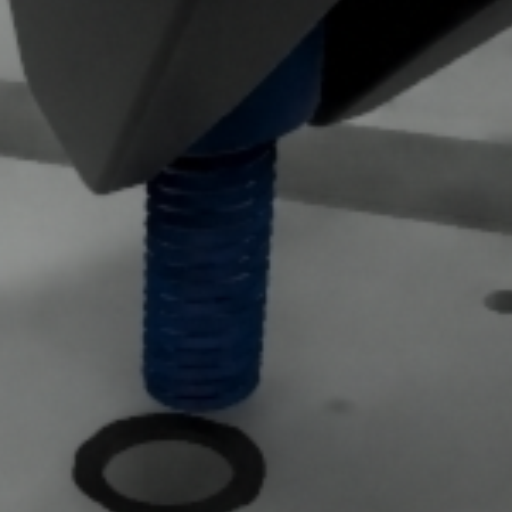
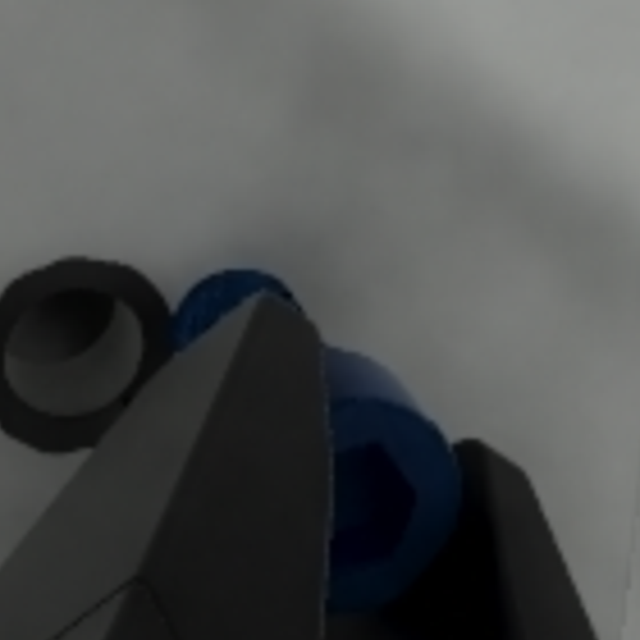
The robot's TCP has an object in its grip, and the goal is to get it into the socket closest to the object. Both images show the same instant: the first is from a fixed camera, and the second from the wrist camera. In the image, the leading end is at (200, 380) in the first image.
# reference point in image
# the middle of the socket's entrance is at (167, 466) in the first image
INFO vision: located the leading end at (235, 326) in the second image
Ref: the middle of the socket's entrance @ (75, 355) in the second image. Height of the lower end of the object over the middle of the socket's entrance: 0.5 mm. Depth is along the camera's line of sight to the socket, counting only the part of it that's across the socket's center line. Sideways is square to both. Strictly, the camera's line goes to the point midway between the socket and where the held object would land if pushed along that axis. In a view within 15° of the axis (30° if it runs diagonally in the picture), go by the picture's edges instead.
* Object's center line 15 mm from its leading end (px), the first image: (208, 186)
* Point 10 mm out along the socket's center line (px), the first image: (171, 338)
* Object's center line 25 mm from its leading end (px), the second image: (337, 483)
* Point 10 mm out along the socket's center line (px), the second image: (104, 415)
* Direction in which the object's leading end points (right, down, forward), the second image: [-0.32, -0.26, 0.91]
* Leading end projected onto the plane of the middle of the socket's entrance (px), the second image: (233, 323)
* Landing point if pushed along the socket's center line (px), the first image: (199, 385)
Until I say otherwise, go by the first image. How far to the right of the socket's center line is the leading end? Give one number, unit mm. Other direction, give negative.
2
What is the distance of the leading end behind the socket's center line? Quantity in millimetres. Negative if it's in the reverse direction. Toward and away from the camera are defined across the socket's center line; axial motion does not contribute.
10
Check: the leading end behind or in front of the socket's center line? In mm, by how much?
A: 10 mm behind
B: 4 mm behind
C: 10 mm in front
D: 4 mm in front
A
